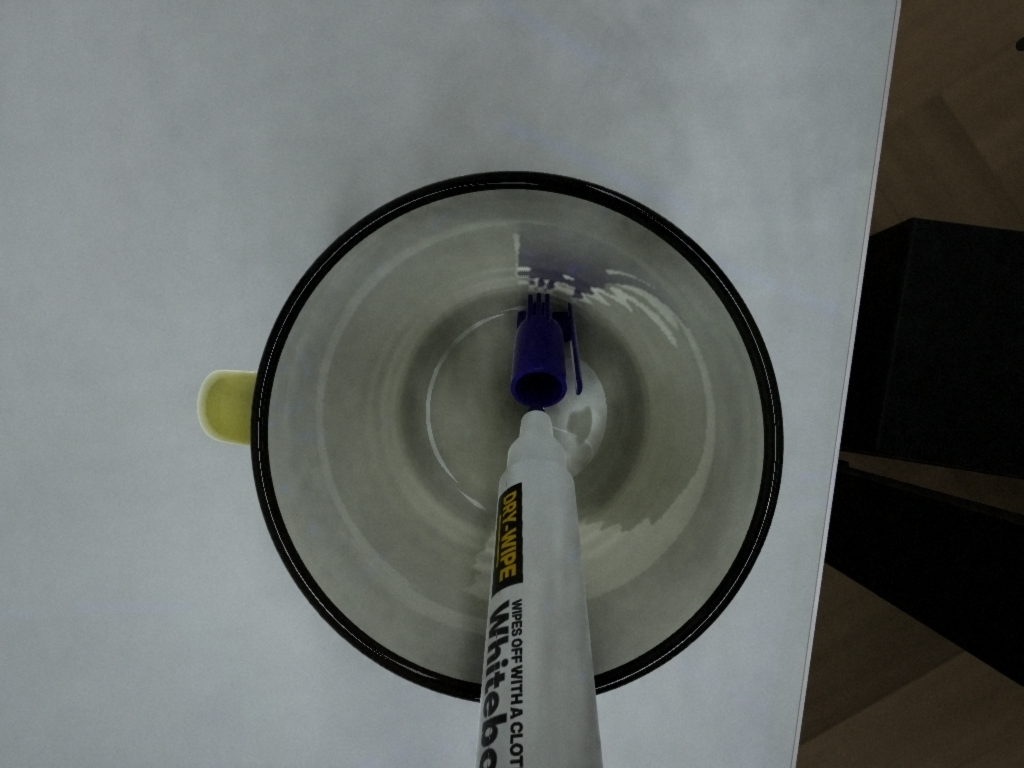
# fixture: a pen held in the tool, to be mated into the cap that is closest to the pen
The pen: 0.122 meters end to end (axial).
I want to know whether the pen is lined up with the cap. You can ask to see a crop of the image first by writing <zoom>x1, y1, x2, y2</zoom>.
<zoom>430, 280, 630, 480</zoom>
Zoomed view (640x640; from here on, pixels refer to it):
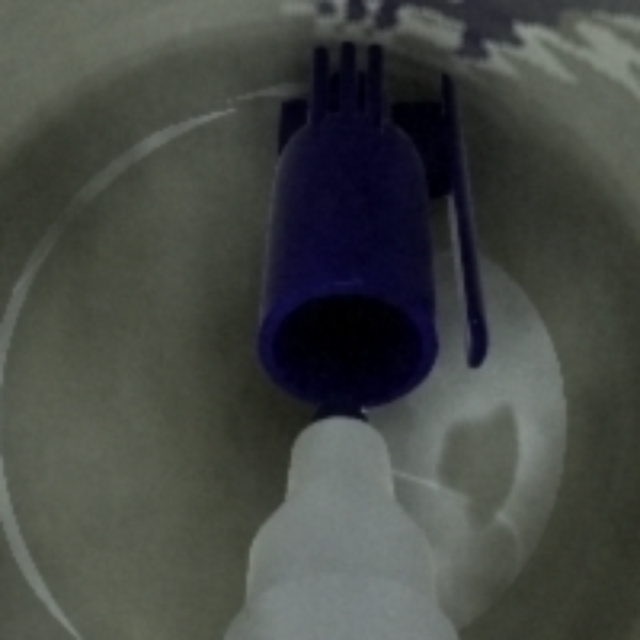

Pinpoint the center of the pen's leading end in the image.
(339, 398)

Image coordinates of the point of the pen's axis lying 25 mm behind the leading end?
(341, 622)

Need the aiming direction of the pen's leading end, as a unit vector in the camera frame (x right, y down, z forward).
[0.04, -0.54, 0.84]

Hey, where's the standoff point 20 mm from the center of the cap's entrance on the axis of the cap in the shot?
(345, 531)

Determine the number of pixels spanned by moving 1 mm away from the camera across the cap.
8.2

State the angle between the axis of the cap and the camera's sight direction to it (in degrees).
44 degrees

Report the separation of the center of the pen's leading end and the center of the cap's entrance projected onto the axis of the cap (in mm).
10.7 mm

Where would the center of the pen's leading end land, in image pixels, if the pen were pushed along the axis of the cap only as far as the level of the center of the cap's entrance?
(341, 306)

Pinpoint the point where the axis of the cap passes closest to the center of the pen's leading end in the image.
(346, 441)

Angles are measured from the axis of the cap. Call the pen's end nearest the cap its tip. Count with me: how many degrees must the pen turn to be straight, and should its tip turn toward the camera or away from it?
11 degrees, toward the camera.

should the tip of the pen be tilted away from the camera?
no

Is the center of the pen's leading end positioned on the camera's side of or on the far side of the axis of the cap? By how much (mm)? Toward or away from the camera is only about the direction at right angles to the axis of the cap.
camera's side, 5.1 mm

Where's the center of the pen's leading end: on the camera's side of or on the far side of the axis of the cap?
camera's side
